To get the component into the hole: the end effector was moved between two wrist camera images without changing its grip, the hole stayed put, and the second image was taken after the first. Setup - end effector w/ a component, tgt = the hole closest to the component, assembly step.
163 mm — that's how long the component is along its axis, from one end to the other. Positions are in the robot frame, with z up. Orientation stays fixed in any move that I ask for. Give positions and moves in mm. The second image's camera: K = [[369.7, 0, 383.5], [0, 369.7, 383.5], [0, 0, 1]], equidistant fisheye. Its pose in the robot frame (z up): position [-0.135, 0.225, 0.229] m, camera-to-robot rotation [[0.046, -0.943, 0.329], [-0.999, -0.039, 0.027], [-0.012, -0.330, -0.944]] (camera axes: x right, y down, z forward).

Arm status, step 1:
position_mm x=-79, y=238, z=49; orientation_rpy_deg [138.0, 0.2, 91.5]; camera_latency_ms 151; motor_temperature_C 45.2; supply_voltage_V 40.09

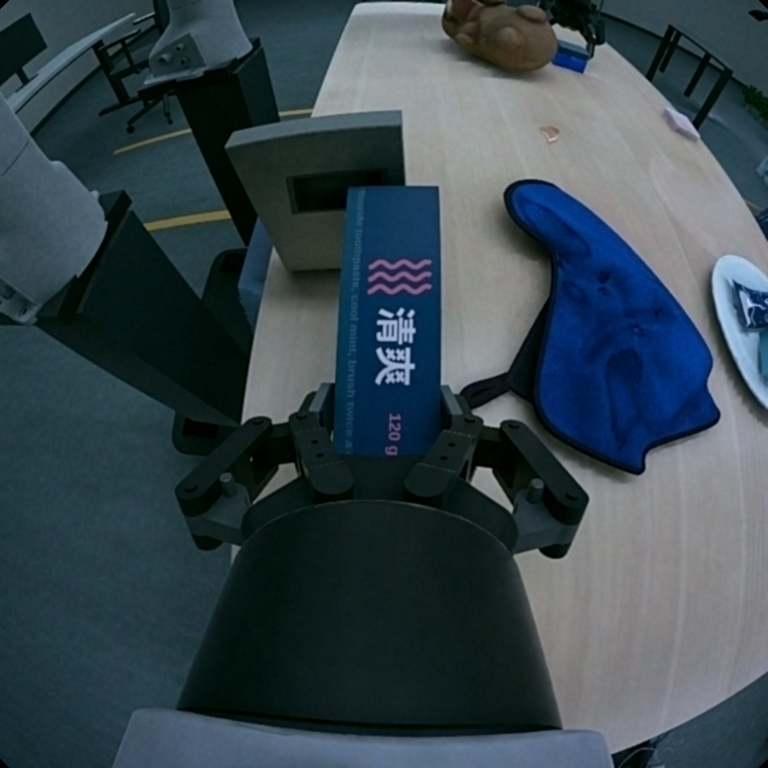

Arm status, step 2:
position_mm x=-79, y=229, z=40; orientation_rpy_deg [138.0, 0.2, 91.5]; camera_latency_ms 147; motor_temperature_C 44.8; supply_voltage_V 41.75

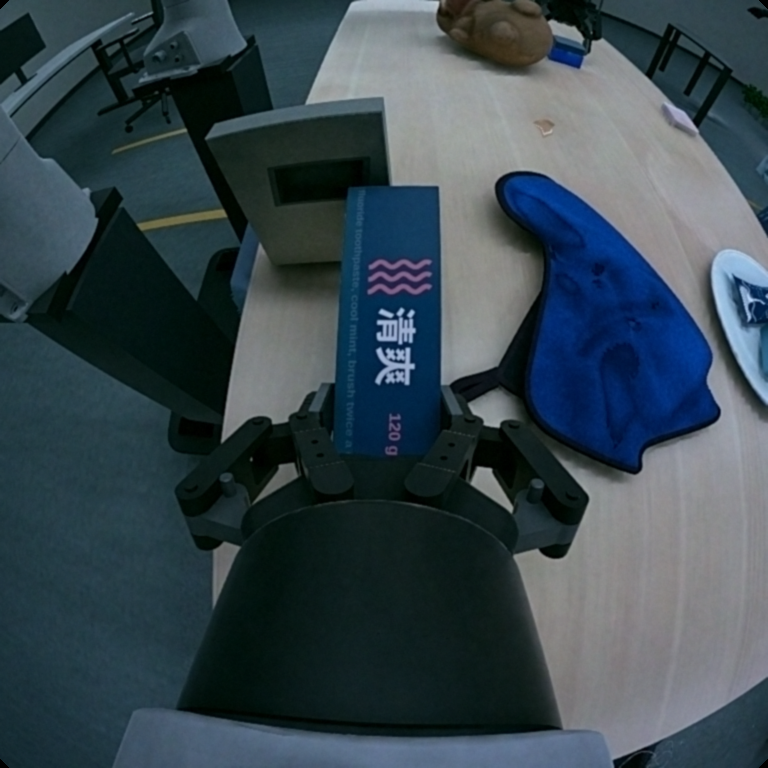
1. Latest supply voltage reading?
41.75 V
